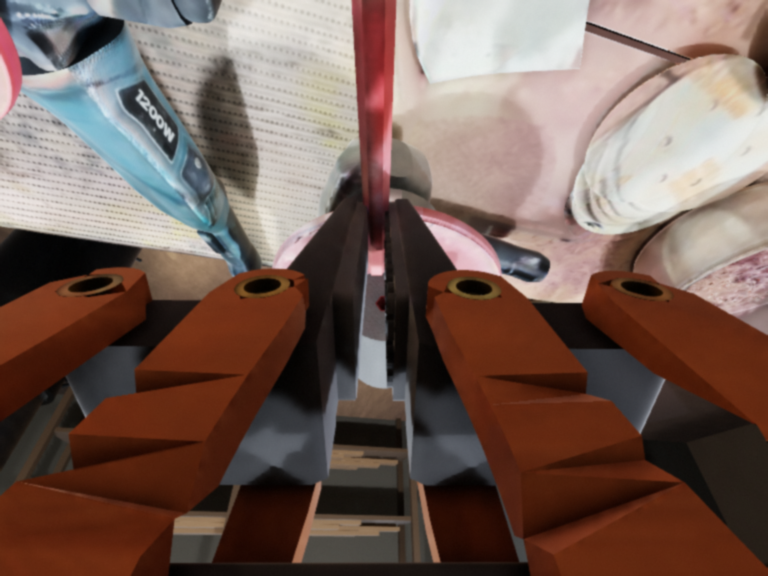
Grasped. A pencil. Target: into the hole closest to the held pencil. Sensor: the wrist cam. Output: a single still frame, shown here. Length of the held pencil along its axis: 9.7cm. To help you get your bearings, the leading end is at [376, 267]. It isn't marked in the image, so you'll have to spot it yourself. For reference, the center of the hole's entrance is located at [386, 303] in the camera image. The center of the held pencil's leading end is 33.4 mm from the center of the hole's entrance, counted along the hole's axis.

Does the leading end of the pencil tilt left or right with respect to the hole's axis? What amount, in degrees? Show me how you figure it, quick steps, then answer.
Leading end at [376, 267]
50 mm back along its center line: [375, 162]
If it were straight, that would be at [377, 143]
The difference has a component of 0.7 px left
At about 3.87 px/mm, that's 0.7 / 3.87 = 0.2 mm
Its tail end leans asin(0.2 / 50) = 0° that way
Answer: 0°
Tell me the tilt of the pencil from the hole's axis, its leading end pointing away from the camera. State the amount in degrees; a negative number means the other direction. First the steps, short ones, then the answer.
If it were straight, the pencil would be seen about 41° from end-on
It's seen about 32° from end-on
Its tail end leans 41 - 32 = 9° towards the camera, so its leading end points away from the camera
Answer: +9
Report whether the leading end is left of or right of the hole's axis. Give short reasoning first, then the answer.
Leading end at [376, 267], hole at [386, 303]
Gap along the axis ≈ 33.4 mm
Pushed straight in, it lands at [376, 316]
Its miss has a component of 9.2 px left
Scale that way ≈ 2.18 px/mm
Offset = 9.2 / 2.18 = 4.2 mm
Answer: left
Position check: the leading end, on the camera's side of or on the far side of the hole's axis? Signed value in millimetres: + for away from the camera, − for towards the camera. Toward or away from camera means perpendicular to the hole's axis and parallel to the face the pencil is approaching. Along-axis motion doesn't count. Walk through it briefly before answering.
Leading end at [376, 267], hole at [386, 303]
Gap along the axis ≈ 33.4 mm
Pushed straight in, it lands at [376, 316]
Its miss has a component of 13.3 px towards the camera
Scale that way ≈ 1.8 px/mm
Offset = 13.3 / 1.8 = 7.4 mm
Answer: -7.4
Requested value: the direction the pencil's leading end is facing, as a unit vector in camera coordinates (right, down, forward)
[-0.01, 0.48, 0.88]
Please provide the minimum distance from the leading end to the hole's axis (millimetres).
8.5
